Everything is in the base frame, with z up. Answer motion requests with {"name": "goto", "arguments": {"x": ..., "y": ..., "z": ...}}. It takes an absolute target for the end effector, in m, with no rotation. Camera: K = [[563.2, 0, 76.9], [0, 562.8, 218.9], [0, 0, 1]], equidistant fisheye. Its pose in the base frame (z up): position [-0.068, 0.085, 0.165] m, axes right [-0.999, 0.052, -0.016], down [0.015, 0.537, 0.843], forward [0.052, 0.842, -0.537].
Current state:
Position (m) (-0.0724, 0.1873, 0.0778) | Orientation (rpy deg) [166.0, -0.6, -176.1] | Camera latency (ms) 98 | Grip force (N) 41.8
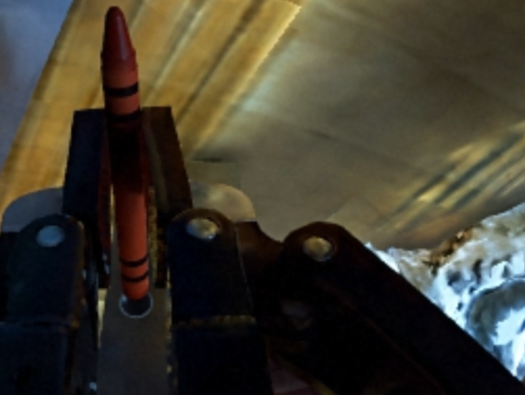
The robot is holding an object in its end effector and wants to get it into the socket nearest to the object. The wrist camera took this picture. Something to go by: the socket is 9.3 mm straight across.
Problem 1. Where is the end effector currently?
(-0.0724, 0.1873, 0.0778)
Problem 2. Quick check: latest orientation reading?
[166.0, -0.6, -176.1]
